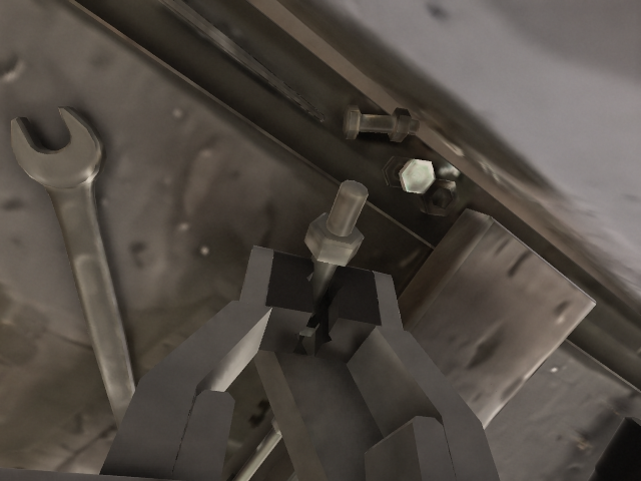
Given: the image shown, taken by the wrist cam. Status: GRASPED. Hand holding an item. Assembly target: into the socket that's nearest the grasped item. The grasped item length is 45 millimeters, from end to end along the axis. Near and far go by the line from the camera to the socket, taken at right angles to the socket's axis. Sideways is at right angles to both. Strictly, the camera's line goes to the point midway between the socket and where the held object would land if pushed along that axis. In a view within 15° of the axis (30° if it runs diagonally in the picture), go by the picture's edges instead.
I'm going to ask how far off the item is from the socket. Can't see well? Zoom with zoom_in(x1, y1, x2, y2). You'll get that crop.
zoom_in(160, 180, 400, 420)
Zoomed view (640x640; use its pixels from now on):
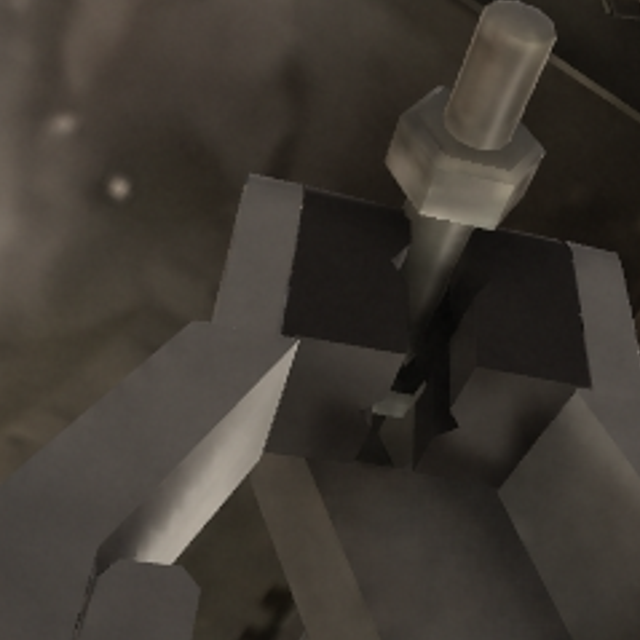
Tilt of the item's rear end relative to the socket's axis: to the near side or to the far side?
far side
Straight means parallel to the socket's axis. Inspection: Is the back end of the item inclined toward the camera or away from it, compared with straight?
The back end is inclined 4° away from the camera.
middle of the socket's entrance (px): [376, 415]
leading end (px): [373, 371]
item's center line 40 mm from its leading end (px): [502, 66]
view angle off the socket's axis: 32°
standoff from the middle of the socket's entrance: 7 mm
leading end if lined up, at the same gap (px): [393, 382]
